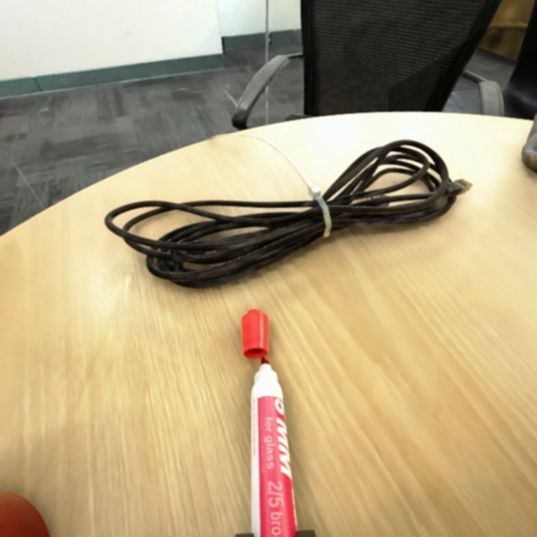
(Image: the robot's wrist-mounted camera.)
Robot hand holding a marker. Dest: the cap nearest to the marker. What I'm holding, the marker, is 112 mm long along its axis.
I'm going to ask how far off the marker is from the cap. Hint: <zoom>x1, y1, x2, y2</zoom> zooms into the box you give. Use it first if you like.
<zoom>220, 320, 320, 420</zoom>
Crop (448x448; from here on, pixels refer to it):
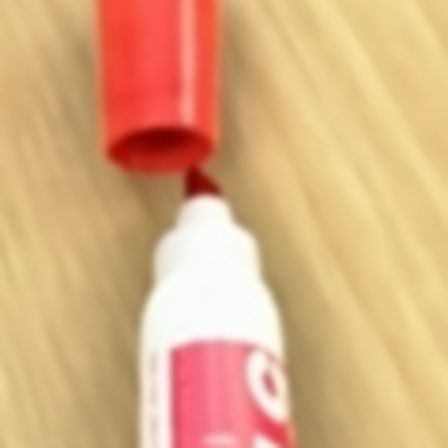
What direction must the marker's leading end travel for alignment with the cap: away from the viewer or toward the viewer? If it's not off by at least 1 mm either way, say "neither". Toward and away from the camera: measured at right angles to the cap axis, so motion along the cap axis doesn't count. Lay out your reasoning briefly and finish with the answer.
Leading end at [196, 172], cap at [159, 150]
Gap along the axis ≈ 1.9 mm
Pushed straight in, it lands at [196, 159]
Its miss has a component of 10.3 px away from the viewer
Scale that way ≈ 3.42 px/mm
Offset = 10.3 / 3.42 = 3.0 mm
So: Toward
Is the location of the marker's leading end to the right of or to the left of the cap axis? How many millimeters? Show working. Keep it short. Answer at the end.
Leading end at [196, 172], cap at [159, 150]
Gap along the axis ≈ 1.9 mm
Pushed straight in, it lands at [196, 159]
Its miss has a component of 36.2 px to the right
Scale that way ≈ 7.53 px/mm
Offset = 36.2 / 7.53 = 4.8 mm
So: Right, 4.8 mm
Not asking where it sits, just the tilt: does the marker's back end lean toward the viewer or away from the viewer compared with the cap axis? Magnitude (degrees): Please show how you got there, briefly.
If it were straight, the marker would be seen about 64° from end-on
It's seen about 49° from end-on
Its back end leans 64 - 49 = 15° toward the viewer, so its leading end points away from the viewer
So: Toward, 15°
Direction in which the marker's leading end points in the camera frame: [-0.05, -0.54, 0.84]
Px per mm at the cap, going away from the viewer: 3.5
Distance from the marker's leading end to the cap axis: 5.7 mm
